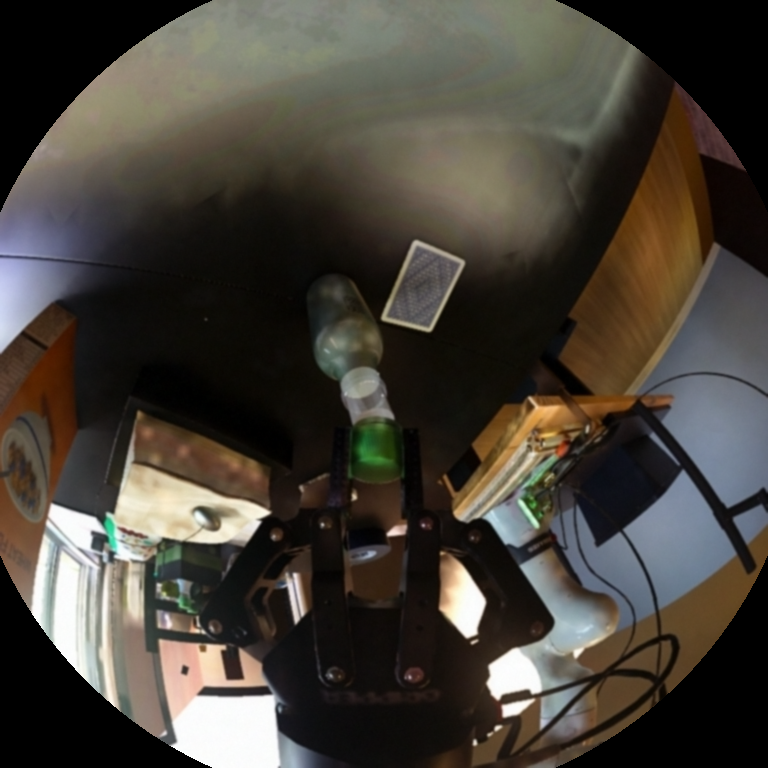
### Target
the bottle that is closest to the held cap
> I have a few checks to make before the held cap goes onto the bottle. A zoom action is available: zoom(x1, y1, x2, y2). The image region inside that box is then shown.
zoom(330, 370, 440, 480)
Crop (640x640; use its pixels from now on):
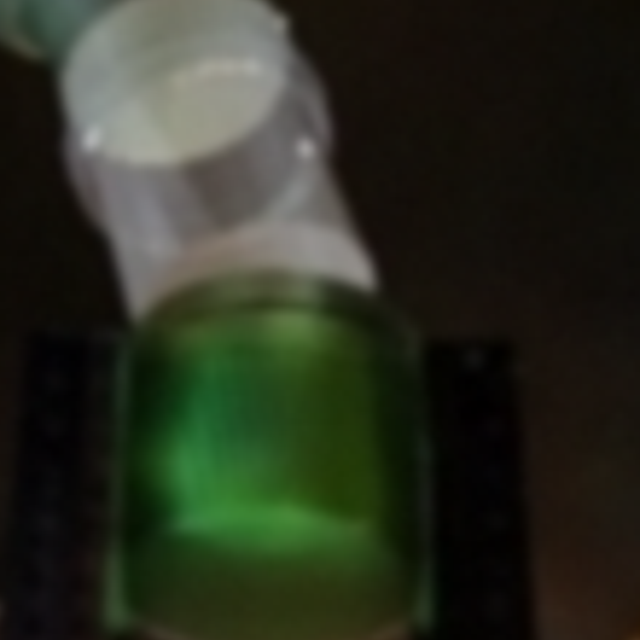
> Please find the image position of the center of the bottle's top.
(258, 310)
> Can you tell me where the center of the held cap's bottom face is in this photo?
(274, 359)
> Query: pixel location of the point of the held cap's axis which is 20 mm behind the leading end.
(270, 568)
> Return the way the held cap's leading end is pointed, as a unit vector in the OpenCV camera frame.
[0.00, -0.71, 0.70]
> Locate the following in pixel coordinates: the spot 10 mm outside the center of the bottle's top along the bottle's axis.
(289, 400)
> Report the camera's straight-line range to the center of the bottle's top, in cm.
14.3 cm
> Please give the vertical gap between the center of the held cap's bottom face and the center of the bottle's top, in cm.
0.38 cm
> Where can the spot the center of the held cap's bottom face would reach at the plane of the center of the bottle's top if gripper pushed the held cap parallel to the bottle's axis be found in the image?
(263, 326)
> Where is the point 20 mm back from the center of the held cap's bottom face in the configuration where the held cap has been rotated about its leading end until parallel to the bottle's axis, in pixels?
(342, 550)
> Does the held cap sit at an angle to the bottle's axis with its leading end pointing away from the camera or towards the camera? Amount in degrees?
towards, 1°
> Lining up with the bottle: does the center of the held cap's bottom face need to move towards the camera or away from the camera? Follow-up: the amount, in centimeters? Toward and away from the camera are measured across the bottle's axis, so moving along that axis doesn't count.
towards, 0.22 cm
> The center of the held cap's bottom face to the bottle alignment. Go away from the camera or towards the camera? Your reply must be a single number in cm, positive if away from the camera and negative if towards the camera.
-0.22
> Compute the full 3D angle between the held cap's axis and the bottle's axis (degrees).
17°
